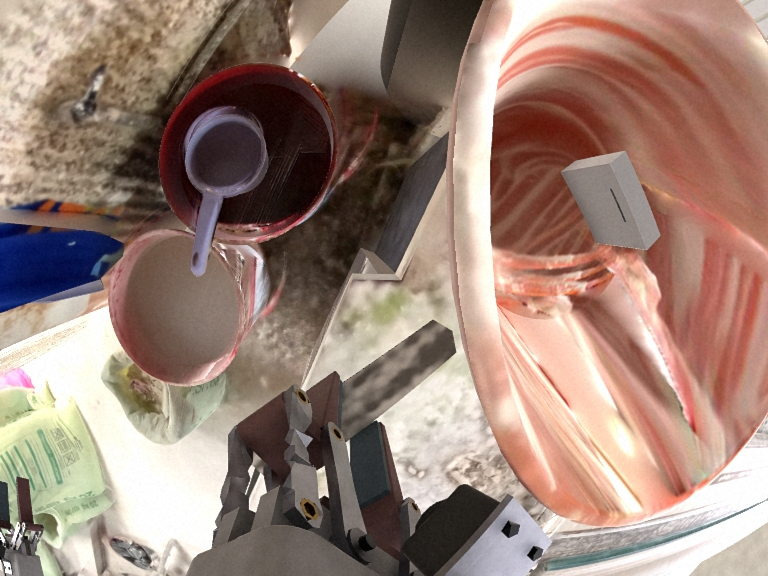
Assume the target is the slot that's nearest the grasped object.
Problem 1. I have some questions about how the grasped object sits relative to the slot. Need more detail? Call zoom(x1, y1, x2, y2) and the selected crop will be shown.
zoom(280, 60, 710, 490)
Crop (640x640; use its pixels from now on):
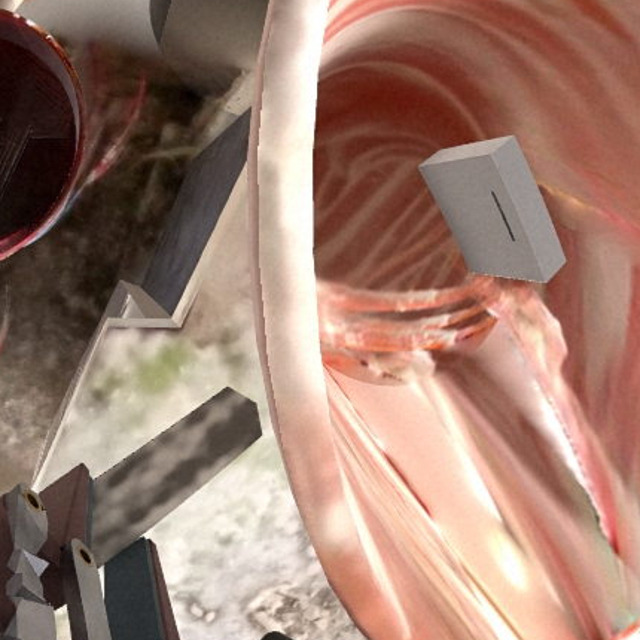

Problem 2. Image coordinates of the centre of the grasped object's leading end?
(256, 402)

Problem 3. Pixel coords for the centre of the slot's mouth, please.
(503, 216)

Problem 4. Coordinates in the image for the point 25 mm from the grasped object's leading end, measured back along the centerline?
(202, 444)

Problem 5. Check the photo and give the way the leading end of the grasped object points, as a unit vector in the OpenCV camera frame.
[0.79, -0.60, 0.07]

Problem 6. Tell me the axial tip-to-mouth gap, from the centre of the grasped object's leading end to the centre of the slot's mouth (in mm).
137.0

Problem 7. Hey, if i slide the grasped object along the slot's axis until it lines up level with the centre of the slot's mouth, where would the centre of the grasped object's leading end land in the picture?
(496, 204)

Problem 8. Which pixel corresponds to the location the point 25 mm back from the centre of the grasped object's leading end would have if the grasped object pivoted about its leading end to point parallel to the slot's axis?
(201, 442)

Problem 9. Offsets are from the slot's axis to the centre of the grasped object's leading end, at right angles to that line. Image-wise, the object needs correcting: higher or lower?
Lower

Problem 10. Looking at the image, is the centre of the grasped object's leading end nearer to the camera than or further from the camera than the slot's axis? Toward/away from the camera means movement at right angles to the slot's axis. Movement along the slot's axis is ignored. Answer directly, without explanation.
Nearer

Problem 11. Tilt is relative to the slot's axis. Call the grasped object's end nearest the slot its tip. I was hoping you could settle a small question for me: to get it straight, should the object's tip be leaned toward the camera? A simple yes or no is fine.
Yes

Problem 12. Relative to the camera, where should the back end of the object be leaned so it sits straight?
Away from the camera

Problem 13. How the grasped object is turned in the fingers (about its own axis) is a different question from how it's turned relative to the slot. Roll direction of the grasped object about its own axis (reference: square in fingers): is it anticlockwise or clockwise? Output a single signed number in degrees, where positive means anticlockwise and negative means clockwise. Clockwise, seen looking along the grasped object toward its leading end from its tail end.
0

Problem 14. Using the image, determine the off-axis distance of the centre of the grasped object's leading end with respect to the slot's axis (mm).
6.1
